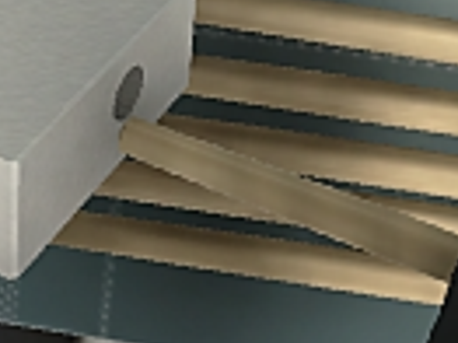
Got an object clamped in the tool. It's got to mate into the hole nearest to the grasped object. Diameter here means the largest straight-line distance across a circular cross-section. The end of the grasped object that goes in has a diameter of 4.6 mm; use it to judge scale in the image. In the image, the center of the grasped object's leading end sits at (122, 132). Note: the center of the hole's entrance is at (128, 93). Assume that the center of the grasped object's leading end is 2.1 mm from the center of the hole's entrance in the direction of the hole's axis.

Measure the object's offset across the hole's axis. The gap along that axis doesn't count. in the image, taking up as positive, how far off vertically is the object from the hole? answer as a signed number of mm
-4.1 mm
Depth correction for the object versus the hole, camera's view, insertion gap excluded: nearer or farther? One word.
farther
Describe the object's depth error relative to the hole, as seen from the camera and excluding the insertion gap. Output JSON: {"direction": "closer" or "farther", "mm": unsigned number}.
{"direction": "closer", "mm": 2.8}
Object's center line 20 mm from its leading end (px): (297, 199)
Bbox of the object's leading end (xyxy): [113, 113, 131, 151]
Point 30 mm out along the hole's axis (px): (383, 191)
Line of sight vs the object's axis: 73.6°
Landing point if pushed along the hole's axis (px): (105, 125)
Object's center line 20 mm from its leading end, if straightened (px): (293, 199)
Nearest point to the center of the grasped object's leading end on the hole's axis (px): (145, 99)
